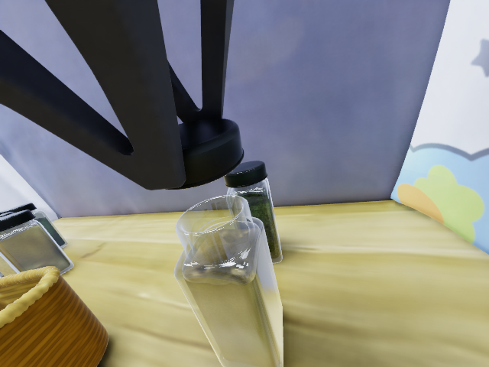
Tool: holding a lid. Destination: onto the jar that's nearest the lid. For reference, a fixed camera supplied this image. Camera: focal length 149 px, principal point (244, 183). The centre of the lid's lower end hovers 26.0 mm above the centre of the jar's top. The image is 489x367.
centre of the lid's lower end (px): (198, 160)
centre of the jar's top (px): (212, 210)
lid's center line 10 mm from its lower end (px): (190, 139)
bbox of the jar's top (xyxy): [174, 194, 247, 236]
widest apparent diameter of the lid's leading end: 99 px
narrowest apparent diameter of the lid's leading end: 41 px
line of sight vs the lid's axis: 66°
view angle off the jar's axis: 65°
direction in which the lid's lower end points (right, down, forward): [0.13, 0.80, 0.59]
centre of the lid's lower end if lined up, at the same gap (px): (195, 161)

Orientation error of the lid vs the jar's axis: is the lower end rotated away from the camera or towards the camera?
away

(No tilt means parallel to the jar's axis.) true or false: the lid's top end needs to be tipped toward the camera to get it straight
false

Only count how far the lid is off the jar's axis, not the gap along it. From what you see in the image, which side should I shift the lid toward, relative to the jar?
The left

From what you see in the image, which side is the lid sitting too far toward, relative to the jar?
The right
